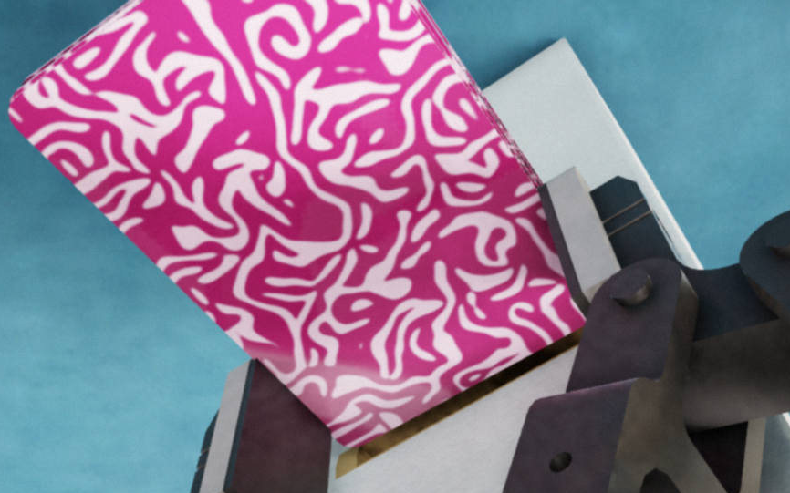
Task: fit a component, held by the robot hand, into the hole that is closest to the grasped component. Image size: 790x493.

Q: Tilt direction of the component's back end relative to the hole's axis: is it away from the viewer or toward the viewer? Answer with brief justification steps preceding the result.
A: If it were straight, the component would be seen about 56° from end-on
It's seen about 52° from end-on
Its back end leans 56 - 52 = 4° toward the viewer, so its leading end points away from the viewer
Answer: Toward
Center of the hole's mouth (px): (485, 384)
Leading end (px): (478, 376)
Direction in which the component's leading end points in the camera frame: [0.56, 0.65, 0.51]
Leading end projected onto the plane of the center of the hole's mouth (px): (485, 384)
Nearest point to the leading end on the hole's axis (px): (478, 377)
